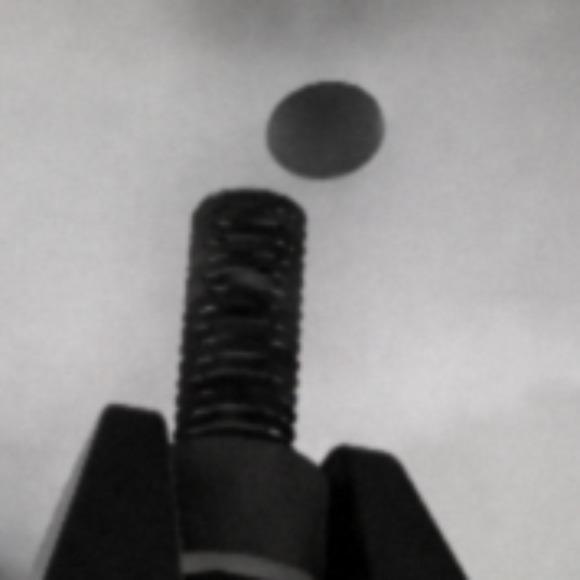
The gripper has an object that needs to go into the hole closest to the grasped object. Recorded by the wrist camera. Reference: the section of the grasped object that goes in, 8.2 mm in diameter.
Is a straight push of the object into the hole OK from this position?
Not yet. Swing the object's tail end 9 deg to the right and 18 deg nearer to the camera, pivoting on its leading end. Move the object 6 mm to the right and 3 mm further from the camera. Then slide it straight in.
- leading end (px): (249, 214)
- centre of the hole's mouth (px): (326, 131)
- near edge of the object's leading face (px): (240, 182)
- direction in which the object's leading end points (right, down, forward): [0.09, -0.88, 0.47]
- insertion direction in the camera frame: [-0.03, -0.68, 0.74]
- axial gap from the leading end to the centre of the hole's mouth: 12 mm
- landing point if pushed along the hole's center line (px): (238, 117)
